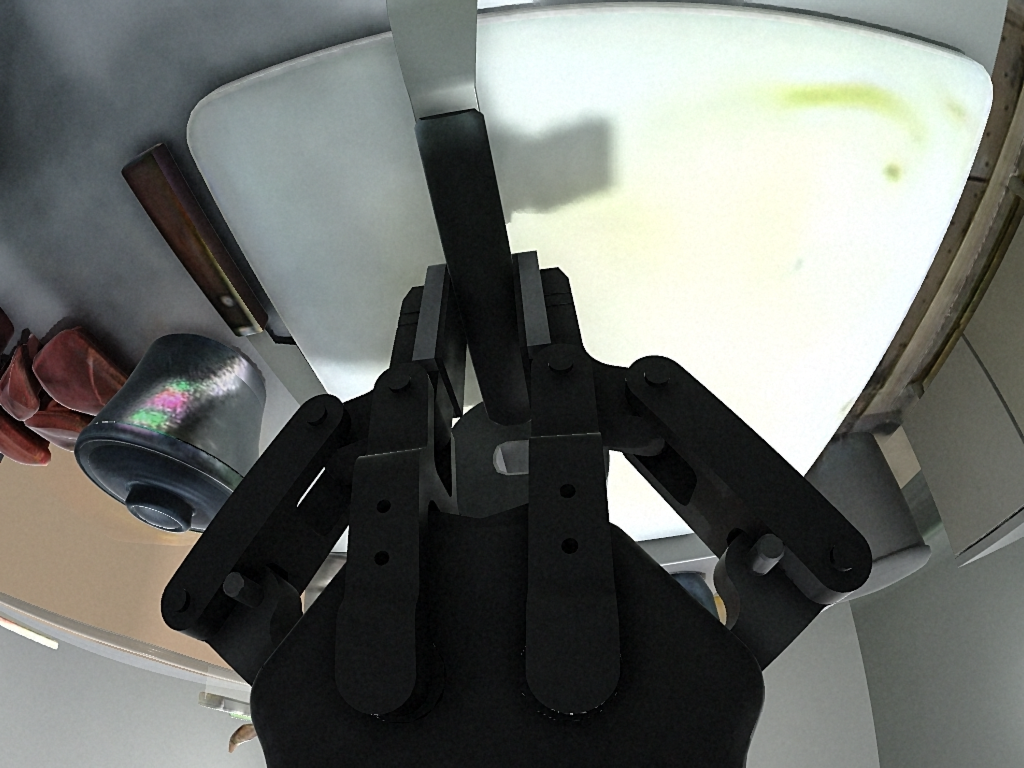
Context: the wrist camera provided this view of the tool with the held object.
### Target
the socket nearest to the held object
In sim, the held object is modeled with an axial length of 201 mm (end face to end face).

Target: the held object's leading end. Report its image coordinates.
x=513, y=417

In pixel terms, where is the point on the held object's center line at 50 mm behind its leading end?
x=488, y=301

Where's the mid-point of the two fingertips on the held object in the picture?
x=488, y=299

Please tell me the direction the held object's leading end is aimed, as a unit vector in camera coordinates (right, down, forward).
[0.14, 0.67, 0.73]

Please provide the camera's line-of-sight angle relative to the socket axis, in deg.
30 deg

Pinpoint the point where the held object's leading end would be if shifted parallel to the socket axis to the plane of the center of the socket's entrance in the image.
x=518, y=437

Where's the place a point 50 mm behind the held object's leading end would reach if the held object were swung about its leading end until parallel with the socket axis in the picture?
x=491, y=309

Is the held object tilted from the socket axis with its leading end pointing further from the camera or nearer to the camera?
nearer

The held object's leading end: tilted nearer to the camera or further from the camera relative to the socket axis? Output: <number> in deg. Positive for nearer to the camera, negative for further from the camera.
4

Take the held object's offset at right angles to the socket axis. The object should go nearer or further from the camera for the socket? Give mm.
Nearer, 8.3 mm.

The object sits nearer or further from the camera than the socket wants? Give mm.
Further, 8.3 mm.
